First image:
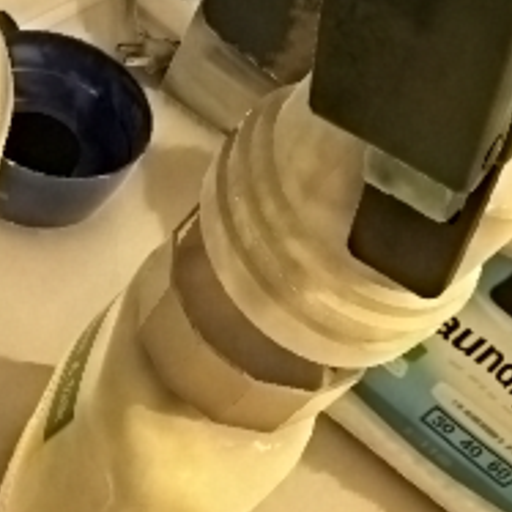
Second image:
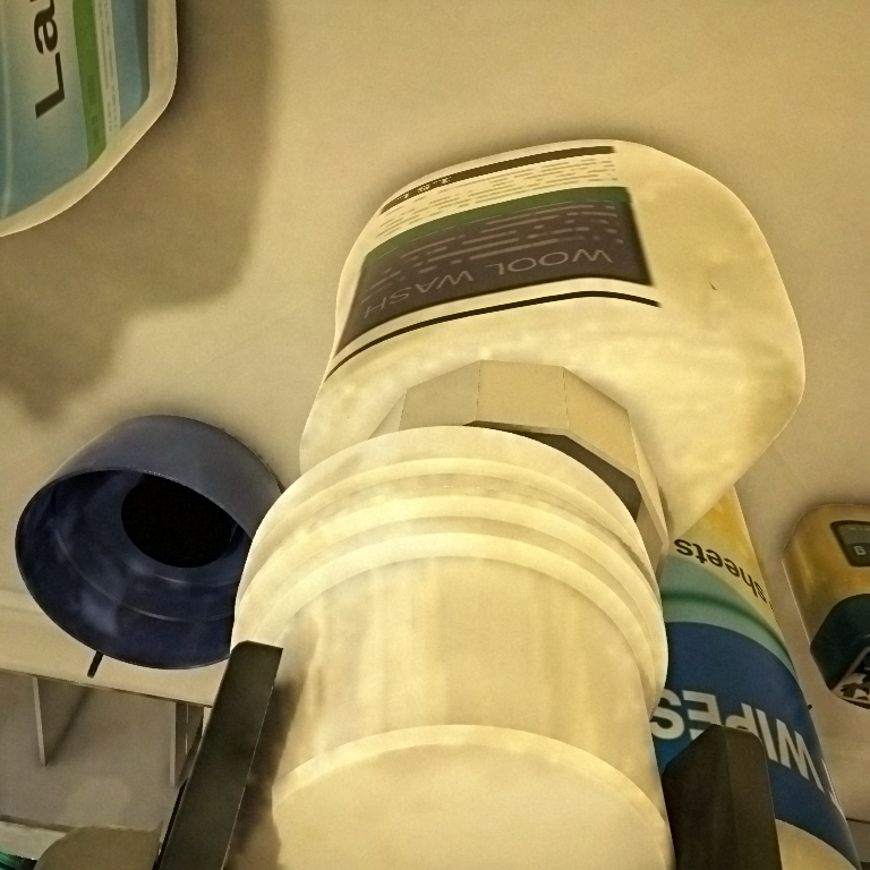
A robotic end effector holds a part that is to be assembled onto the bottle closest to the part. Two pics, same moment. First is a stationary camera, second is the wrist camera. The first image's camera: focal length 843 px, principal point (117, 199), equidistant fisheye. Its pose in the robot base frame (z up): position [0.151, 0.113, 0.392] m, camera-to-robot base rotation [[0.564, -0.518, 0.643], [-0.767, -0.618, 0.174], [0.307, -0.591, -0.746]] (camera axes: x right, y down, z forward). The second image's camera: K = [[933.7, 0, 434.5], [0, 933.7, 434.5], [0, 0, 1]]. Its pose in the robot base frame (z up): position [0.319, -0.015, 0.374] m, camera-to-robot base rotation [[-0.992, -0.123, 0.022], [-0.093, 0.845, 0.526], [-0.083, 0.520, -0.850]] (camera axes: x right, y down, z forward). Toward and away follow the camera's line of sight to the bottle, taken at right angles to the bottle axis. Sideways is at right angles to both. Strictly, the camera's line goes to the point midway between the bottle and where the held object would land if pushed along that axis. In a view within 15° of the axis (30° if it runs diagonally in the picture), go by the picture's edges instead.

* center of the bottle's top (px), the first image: (282, 285)
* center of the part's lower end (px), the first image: (326, 239)
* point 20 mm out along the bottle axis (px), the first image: (318, 244)
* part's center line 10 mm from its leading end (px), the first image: (345, 220)
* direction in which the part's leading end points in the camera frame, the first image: [-0.30, 0.52, 0.80]
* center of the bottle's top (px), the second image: (503, 559)
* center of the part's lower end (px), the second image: (446, 590)
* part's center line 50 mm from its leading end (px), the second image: (449, 813)
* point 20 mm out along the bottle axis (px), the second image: (501, 629)
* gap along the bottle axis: 13.1 mm
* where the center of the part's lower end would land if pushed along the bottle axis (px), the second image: (451, 547)
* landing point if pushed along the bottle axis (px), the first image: (303, 265)
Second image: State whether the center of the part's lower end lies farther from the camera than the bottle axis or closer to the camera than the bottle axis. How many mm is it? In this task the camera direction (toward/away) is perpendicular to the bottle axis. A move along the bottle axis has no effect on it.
closer, 2.1 mm
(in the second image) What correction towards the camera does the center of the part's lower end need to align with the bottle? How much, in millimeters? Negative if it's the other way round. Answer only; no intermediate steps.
-2.1
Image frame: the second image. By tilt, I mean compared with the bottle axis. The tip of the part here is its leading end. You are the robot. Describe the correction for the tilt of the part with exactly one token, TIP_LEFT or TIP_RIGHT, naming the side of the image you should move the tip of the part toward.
TIP_RIGHT
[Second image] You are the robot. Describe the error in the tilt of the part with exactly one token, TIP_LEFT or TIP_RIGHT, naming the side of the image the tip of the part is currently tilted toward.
TIP_LEFT
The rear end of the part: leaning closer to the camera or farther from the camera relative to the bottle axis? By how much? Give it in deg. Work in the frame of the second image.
closer, 3°
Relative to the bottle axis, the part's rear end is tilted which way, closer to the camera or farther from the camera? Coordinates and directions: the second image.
closer
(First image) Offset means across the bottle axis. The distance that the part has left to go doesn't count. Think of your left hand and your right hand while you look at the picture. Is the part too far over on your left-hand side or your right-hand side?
It's too far over on the right-hand side.
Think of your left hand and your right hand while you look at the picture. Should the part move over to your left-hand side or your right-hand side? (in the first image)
It should move over to the left-hand side.
